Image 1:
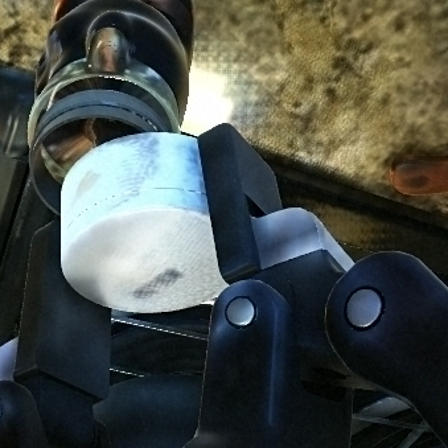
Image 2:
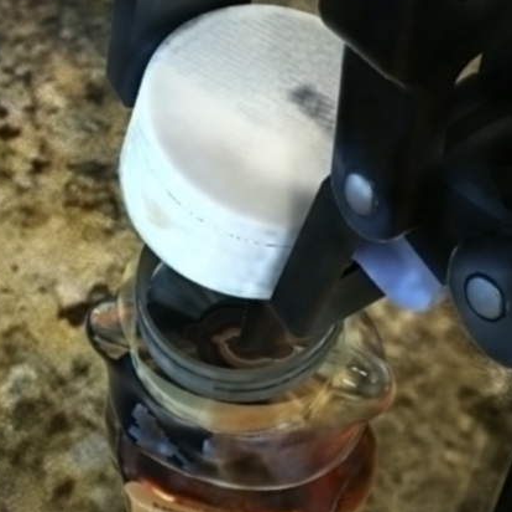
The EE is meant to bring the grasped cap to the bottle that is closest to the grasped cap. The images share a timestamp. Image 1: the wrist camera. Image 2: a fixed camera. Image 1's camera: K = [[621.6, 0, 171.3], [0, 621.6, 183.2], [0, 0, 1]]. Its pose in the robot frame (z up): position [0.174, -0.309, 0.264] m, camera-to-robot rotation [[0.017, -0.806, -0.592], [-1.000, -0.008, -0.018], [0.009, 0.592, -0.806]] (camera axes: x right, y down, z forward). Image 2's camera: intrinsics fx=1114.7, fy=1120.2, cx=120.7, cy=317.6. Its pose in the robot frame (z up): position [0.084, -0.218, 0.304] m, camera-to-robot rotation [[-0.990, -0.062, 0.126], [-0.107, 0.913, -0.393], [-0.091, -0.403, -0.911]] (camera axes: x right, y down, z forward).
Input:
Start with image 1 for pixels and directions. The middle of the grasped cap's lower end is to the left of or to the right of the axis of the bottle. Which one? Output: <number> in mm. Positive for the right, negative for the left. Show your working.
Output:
Leading end at (152, 196), bottle at (100, 175)
Gap along the axis ≈ 7.6 mm
Pushed straight on, it lands at (152, 176)
Its miss has a component of 52.9 px to the right
Scale that way ≈ 4.23 px/mm
Offset = 52.9 / 4.23 = 12.5 mm
Final answer: 12.5
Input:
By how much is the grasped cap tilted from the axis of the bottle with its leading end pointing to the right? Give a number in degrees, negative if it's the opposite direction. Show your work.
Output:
Leading end at (152, 196)
10 mm back along its center line: (155, 231)
If it were straight, that would be at (151, 224)
The difference has a component of 4.2 px to the right
At about 4.63 px/mm, that's 4.2 / 4.63 = 0.9 mm
Its rear end leans asin(0.9 / 10) = 5° that way, so its leading end points to the left
Final answer: -5
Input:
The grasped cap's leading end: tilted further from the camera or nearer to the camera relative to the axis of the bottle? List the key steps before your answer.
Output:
If it were straight, the grasped cap would be seen about 38° from end-on
It's seen about 50° from end-on
Its rear end leans 50 - 38 = 12° further from the camera, so its leading end points nearer to the camera
Final answer: Nearer
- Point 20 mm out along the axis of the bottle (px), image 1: (92, 230)
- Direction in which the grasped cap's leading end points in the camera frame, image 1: [-0.08, -0.75, 0.66]
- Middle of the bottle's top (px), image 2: (240, 276)
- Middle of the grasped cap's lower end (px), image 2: (247, 183)
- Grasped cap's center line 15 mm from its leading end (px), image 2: (272, 126)
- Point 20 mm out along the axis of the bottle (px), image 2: (241, 215)
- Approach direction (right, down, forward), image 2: [0.09, 0.40, 0.91]
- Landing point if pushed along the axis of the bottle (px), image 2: (247, 207)
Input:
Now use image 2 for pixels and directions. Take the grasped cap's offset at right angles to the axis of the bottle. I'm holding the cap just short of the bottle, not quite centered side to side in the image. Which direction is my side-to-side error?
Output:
Rightward.
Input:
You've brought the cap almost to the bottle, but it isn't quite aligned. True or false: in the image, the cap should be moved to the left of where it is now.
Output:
True
